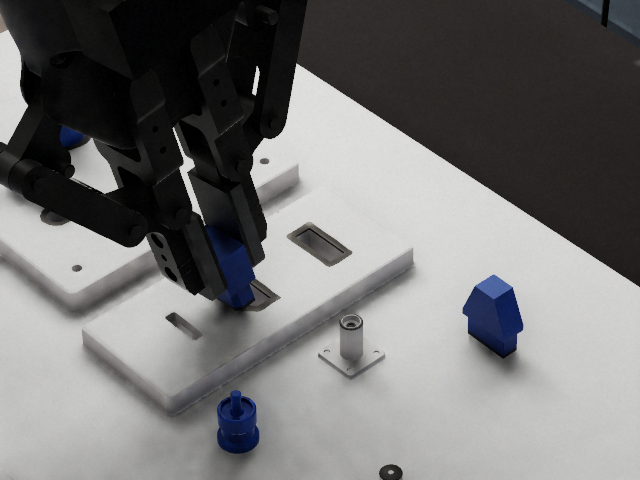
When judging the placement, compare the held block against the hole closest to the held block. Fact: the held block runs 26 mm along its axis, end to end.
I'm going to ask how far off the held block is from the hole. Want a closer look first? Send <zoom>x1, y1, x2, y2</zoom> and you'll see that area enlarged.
<zoom>120, 210, 290, 380</zoom>
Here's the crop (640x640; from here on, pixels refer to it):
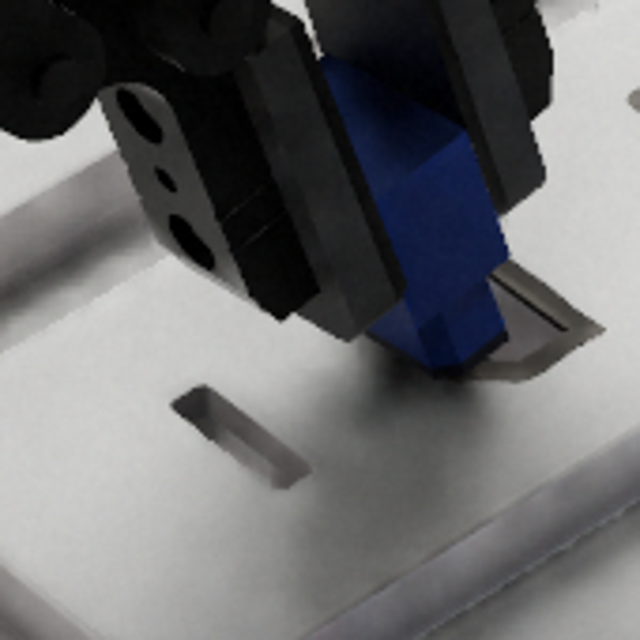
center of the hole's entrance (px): (465, 306)
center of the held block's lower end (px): (426, 330)
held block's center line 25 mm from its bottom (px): (353, 136)
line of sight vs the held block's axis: 51°
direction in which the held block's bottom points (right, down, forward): [0.25, 0.74, 0.63]
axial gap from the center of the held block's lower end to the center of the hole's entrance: 2.8 mm
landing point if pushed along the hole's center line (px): (427, 351)
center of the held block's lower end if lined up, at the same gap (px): (464, 284)

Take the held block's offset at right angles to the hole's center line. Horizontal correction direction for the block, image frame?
right

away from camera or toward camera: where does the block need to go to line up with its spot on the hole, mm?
away from camera, 6.2 mm

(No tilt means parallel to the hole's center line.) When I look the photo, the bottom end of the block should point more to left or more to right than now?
left
